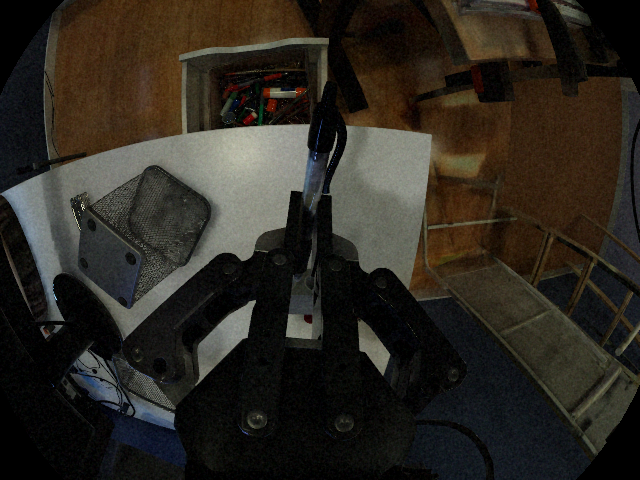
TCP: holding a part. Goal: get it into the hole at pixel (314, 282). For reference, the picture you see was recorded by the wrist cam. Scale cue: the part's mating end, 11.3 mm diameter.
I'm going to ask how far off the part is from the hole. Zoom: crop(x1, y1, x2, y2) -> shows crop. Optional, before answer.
crop(240, 220, 340, 320)
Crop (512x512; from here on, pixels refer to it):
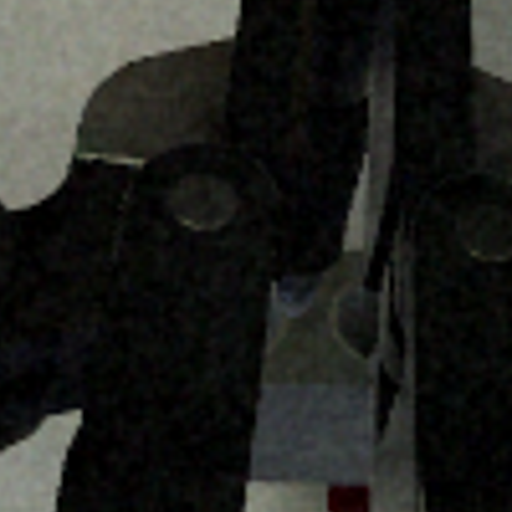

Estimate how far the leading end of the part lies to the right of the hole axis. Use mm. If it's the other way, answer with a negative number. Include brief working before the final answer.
Leading end at (293, 305), hole at (380, 319)
Gap along the axis ≈ 5.2 mm
Pushed straight in, it lands at (290, 321)
Its miss has a component of 87.2 px to the left
Scale that way ≈ 6.3 px/mm
Offset = 87.2 / 6.3 = 13.8 mm
=> -13.8

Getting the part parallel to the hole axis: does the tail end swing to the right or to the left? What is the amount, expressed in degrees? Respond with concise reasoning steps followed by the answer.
Leading end at (293, 305)
50 mm back along its center line: (324, 112)
If it were straight, that would be at (325, 109)
The difference has a component of 0.1 px to the right
At about 8.24 px/mm, that's 0.1 / 8.24 = 0.0 mm
Its tail end leans asin(0.0 / 50) = 0° that way
=> 0°

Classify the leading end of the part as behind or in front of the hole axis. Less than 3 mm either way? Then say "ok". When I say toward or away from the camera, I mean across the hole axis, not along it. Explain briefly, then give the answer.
Leading end at (293, 305), hole at (380, 319)
Gap along the axis ≈ 5.2 mm
Pushed straight in, it lands at (290, 321)
Its miss has a component of 22.3 px toward the viewer
Scale that way ≈ 5.51 px/mm
Offset = 22.3 / 5.51 = 4.0 mm
=> In front

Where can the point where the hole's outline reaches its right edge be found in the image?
(424, 328)

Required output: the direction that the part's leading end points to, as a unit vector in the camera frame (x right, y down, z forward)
[-0.15, 0.60, 0.78]

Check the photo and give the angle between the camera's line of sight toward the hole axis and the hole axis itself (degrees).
29

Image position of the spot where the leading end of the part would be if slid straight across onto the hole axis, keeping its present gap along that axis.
(385, 303)
